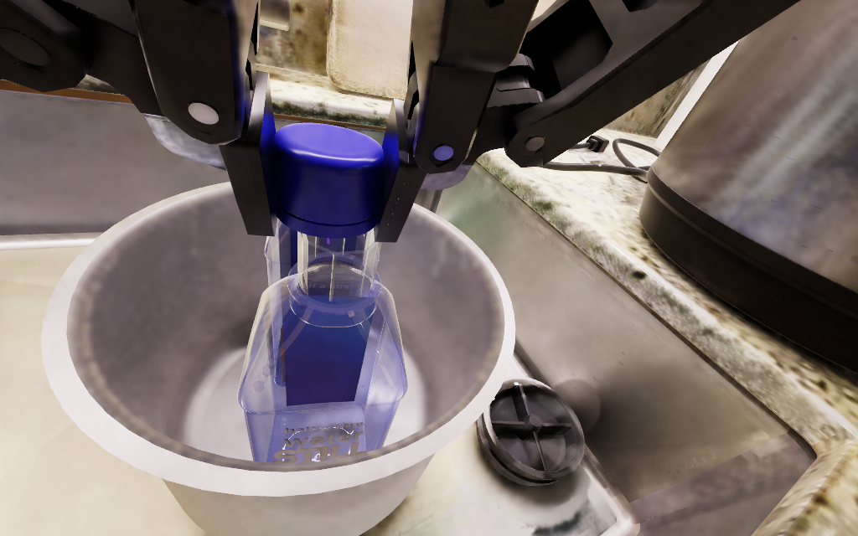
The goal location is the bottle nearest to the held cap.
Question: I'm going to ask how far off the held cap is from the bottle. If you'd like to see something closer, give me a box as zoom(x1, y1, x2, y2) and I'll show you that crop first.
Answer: zoom(230, 90, 440, 300)
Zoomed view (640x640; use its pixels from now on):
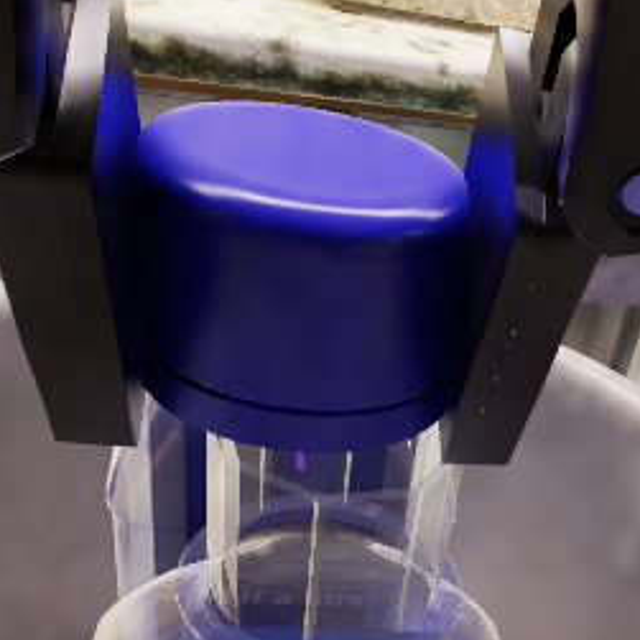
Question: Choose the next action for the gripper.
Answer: Move the held cap 4.3 mm right and 5.3 mm to the near side. Then push it straight on.
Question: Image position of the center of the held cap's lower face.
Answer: (302, 367)
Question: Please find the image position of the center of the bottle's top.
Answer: (340, 428)
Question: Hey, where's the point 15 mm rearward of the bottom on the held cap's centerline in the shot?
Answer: (310, 229)
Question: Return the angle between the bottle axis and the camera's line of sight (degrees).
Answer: 56
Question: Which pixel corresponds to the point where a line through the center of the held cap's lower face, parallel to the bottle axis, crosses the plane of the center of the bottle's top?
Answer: (300, 395)
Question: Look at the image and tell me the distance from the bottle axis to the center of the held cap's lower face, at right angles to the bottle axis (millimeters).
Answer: 6.8
